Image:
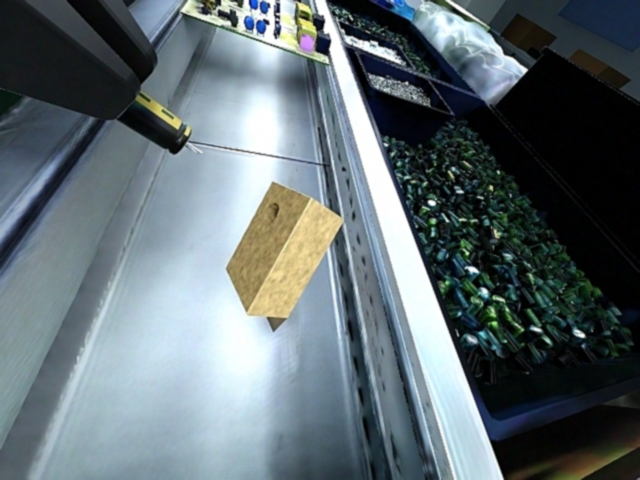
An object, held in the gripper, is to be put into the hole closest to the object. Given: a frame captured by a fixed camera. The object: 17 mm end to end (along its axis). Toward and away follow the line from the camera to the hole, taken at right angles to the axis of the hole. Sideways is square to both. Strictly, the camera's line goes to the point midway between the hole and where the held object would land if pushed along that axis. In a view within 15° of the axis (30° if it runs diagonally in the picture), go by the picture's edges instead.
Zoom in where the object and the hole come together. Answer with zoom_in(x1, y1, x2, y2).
zoom_in(50, 20, 370, 340)
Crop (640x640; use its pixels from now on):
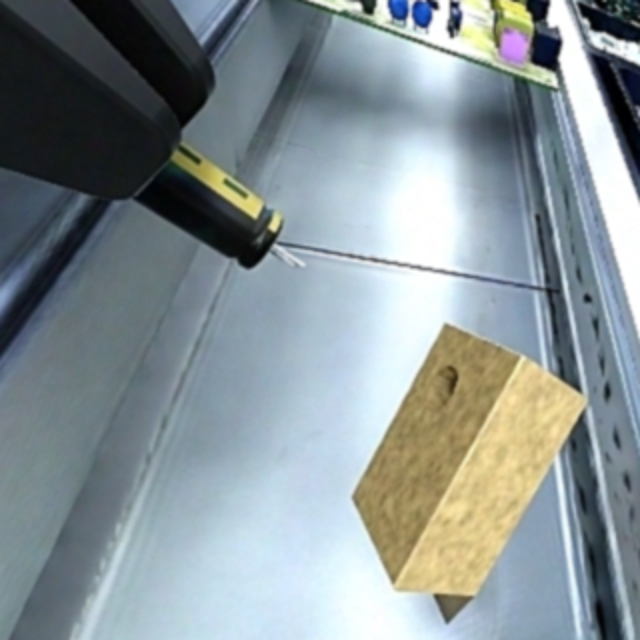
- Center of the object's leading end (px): (299, 266)
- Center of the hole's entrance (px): (441, 388)
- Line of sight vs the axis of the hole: 62 deg
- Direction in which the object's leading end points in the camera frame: [0.57, 0.36, 0.74]
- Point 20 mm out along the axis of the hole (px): (341, 339)
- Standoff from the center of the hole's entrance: 30 mm
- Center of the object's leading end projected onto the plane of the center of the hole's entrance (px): (469, 364)
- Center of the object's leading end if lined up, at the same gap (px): (273, 306)
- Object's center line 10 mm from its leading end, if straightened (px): (210, 215)
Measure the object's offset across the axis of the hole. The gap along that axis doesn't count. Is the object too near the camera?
Yes
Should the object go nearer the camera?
No
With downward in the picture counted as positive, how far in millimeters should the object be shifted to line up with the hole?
+7 mm
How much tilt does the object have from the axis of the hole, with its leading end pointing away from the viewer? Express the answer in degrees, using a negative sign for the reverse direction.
4
